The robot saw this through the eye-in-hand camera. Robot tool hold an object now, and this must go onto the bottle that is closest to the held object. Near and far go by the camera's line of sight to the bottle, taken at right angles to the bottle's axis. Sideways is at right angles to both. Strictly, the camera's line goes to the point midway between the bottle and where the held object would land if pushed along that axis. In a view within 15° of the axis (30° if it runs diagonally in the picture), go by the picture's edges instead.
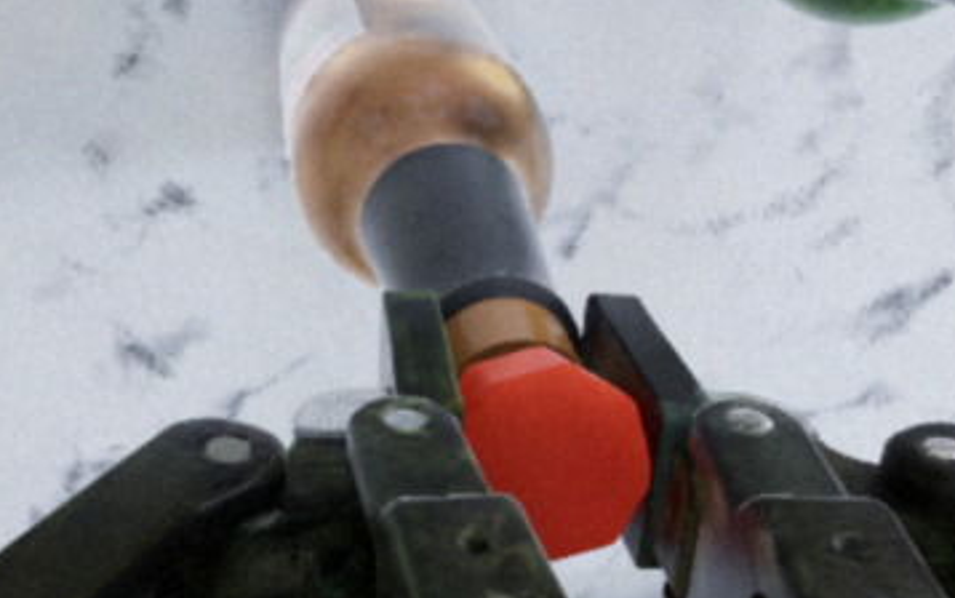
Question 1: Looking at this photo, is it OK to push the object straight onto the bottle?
Not yet. Tilt the object's tail end 7.9° left and 22.5° to the far side, pivoting on its leading end. Then push it straight on.
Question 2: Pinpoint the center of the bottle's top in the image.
[515, 406]
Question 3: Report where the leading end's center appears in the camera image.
[528, 443]
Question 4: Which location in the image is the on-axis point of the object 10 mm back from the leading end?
[545, 457]
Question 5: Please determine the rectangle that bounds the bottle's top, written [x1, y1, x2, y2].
[440, 340, 591, 469]
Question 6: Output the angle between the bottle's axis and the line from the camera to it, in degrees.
33.5°
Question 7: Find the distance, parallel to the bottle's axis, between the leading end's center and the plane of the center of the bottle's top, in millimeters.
8.2 mm
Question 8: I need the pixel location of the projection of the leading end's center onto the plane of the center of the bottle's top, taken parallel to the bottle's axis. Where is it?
[515, 409]
